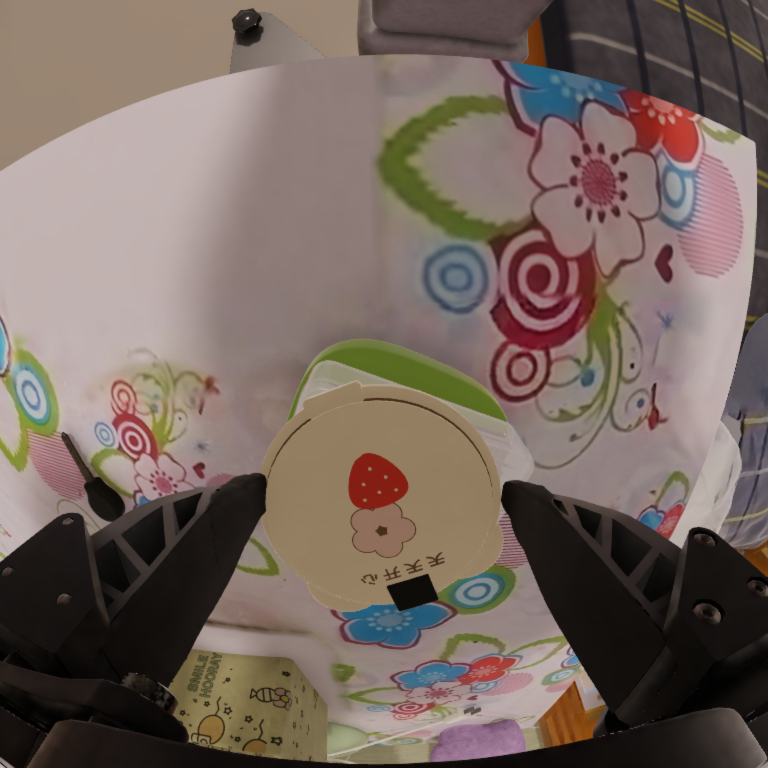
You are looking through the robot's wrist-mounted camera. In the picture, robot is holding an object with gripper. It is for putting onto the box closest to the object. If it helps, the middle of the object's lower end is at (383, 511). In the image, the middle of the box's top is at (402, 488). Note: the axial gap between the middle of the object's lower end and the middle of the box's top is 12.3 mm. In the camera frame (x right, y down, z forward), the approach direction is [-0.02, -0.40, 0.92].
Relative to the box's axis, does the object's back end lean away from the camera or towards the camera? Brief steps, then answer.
If it were straight, the object would be seen about 43° from end-on
It's seen about 28° from end-on
Its back end leans 43 - 28 = 15° towards the camera, so its leading end points away from the camera
Answer: towards
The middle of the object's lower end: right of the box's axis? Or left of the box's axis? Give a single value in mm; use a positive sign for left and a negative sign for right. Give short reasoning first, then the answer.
Leading end at (383, 511), box at (402, 488)
Gap along the axis ≈ 12.3 mm
Pushed straight on, it lands at (382, 489)
Its miss has a component of 20.2 px left
Scale that way ≈ 2.79 px/mm
Offset = 20.2 / 2.79 = 7.2 mm
Answer: +7.2
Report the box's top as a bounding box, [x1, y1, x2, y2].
[265, 377, 543, 560]
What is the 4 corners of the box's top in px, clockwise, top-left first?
(305, 377), (543, 459), (470, 560), (265, 507)
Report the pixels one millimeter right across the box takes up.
2.8
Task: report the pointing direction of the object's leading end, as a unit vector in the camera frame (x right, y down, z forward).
[-0.01, -0.15, 0.99]
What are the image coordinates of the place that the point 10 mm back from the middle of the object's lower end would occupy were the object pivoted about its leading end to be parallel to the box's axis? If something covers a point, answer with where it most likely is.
(383, 533)
